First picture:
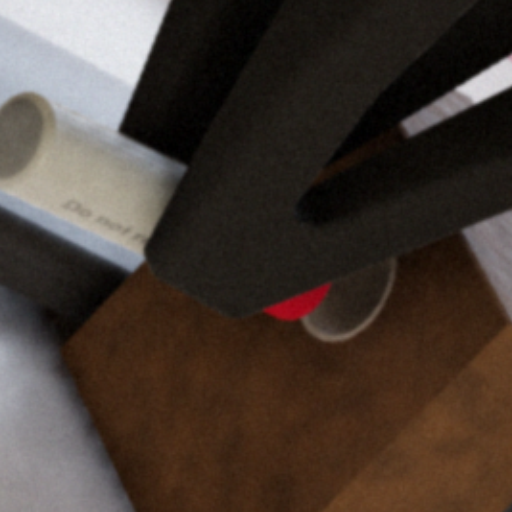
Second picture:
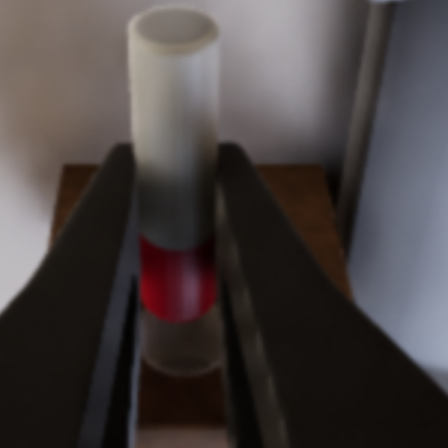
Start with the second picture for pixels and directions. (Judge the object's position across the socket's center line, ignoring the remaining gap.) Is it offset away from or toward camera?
Away

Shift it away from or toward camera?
Toward

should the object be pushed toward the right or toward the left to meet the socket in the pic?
toward the right

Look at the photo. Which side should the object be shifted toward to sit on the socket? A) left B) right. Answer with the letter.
B

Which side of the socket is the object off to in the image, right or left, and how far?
Left, 1 mm
